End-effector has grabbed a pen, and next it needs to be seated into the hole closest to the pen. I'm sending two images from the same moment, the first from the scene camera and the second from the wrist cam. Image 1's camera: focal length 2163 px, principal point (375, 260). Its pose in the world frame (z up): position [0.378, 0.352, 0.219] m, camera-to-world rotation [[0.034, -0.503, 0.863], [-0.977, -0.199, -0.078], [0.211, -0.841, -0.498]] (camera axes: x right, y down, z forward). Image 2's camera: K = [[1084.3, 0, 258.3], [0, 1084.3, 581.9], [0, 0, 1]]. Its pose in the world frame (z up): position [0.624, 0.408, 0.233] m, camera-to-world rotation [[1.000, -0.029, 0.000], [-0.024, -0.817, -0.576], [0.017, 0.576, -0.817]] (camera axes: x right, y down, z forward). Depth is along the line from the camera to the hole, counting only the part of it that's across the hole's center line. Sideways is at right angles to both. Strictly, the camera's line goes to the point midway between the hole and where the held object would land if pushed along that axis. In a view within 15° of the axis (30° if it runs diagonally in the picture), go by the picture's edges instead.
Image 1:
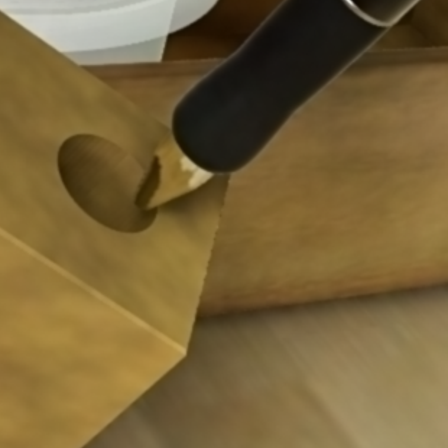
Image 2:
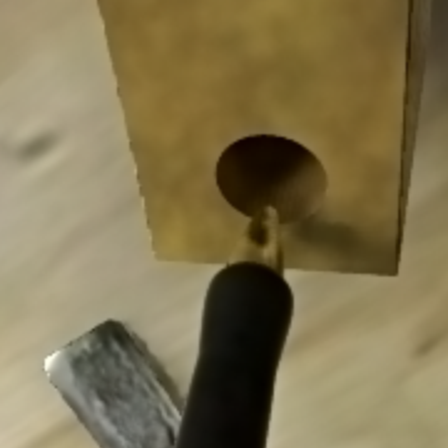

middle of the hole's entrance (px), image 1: (108, 183)
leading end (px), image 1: (140, 202)
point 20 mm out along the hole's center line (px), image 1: (197, 94)
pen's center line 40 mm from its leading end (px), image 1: (330, 19)
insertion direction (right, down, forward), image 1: [-0.63, 0.54, 0.55]
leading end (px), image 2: (267, 212)
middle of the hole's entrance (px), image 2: (271, 181)
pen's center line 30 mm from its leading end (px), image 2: (233, 382)
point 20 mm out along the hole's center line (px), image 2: (248, 292)
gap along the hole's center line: 0.9 mm
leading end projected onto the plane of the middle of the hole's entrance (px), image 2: (268, 207)
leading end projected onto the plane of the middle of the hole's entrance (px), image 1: (136, 206)

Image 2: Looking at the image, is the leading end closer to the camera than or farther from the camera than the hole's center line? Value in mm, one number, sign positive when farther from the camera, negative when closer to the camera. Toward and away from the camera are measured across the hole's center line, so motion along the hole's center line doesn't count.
+4.9

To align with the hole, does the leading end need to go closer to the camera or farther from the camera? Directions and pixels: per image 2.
closer

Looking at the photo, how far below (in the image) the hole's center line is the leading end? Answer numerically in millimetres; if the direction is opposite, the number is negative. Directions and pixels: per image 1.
+4.8
